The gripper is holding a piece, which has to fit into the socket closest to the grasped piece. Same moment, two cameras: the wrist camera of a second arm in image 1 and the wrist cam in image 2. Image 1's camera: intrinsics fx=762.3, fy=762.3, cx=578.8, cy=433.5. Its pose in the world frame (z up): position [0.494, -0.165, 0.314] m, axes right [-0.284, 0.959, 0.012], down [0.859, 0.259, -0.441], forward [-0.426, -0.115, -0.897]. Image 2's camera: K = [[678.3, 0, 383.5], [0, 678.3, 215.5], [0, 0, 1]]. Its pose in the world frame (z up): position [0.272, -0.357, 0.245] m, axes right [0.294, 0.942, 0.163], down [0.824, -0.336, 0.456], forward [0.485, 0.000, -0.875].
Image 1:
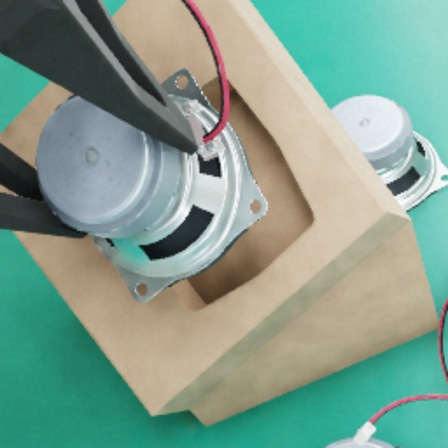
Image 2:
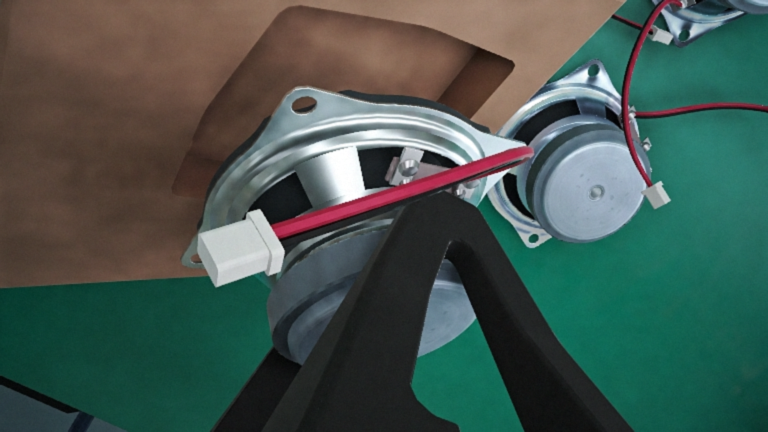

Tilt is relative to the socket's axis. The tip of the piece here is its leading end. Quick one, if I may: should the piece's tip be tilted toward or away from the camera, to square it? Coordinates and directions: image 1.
Away
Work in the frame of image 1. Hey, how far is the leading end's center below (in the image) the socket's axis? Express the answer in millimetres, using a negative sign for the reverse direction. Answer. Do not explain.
+0.8
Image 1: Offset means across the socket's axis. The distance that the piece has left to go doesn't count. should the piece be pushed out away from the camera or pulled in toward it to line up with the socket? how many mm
pulled in toward the camera, 3.5 mm
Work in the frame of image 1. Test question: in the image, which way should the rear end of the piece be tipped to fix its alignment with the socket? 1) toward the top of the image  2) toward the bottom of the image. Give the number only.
2
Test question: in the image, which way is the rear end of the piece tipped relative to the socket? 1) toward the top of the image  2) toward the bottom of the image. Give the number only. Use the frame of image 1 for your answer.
1
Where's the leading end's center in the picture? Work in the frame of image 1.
(168, 189)
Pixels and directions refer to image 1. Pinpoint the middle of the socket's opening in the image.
(207, 196)
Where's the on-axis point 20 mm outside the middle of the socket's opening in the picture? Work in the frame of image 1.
(172, 187)
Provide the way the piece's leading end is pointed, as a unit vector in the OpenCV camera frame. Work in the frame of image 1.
[0.17, -0.03, 0.99]
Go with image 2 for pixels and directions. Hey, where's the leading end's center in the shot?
(350, 195)
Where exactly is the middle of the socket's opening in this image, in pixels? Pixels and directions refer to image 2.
(342, 129)
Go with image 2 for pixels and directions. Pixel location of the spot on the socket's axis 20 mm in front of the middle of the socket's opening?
(366, 198)
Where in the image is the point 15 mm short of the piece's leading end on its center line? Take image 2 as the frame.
(365, 249)
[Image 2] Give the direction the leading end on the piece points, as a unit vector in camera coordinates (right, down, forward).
[-0.25, -0.82, 0.52]
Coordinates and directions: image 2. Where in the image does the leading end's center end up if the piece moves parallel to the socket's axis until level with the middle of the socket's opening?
(329, 136)
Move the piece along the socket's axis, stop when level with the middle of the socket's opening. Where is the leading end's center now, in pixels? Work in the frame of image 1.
(199, 196)
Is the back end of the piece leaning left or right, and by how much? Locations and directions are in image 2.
Left, 2°
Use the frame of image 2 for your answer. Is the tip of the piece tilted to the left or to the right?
The tip is tilted to the right.
